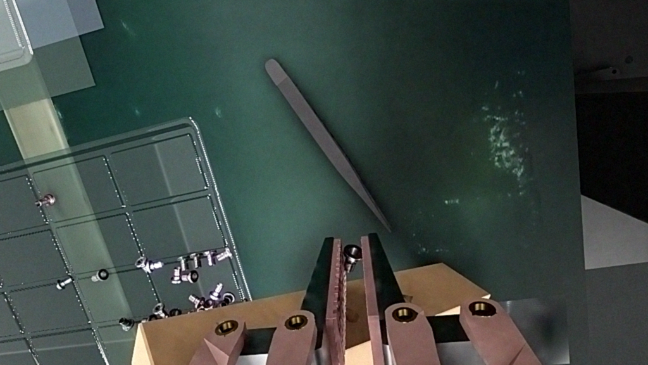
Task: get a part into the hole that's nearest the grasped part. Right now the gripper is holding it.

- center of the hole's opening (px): [349, 315]
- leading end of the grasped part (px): [348, 268]
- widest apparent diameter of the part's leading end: 12 px
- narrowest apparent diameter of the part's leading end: 8 px
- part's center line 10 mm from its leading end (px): [354, 251]
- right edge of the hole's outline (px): [359, 319]
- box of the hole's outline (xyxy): [339, 307, 359, 322]
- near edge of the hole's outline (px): [347, 321]
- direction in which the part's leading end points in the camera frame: [-0.22, 0.84, 0.50]
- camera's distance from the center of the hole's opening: 16.1 cm
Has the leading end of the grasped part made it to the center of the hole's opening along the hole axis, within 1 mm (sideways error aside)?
no
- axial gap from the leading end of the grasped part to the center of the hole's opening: 18 mm
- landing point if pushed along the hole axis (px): [335, 302]
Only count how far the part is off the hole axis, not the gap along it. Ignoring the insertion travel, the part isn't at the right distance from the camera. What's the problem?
It's too far from the camera.
